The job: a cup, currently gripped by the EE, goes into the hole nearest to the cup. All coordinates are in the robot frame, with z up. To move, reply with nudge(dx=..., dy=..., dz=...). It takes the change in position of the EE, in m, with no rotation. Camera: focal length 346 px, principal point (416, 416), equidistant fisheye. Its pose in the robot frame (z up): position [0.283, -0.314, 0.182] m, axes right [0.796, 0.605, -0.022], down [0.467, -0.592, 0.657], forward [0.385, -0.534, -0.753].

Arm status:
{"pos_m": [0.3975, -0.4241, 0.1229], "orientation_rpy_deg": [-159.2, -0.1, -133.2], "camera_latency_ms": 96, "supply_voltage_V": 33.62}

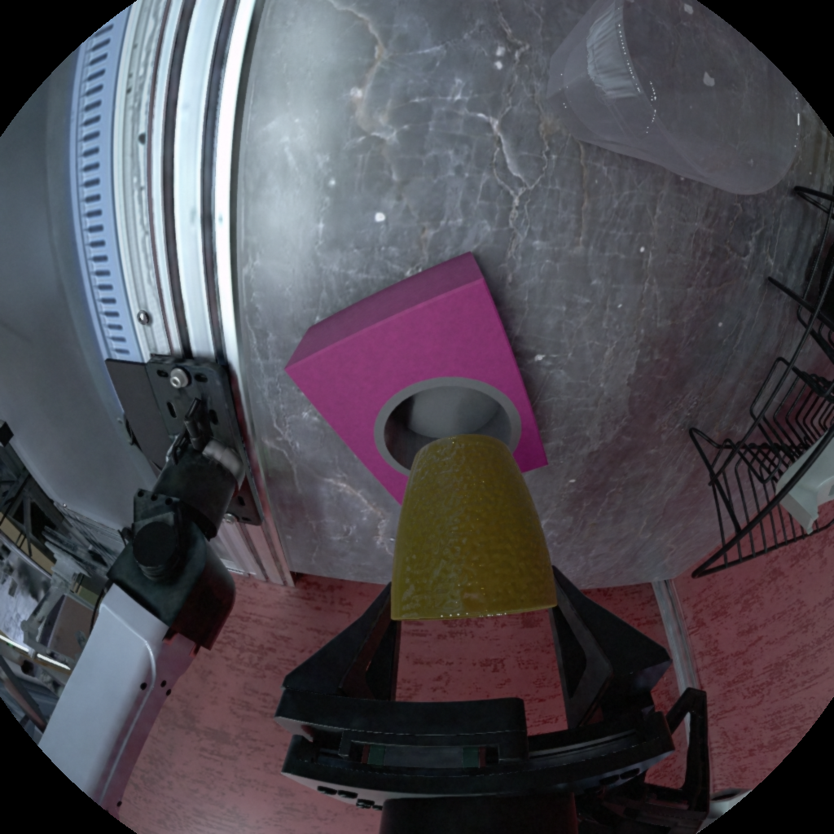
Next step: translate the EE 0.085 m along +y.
nudge(dx=0.0000, dy=0.0850, dz=0.0000)
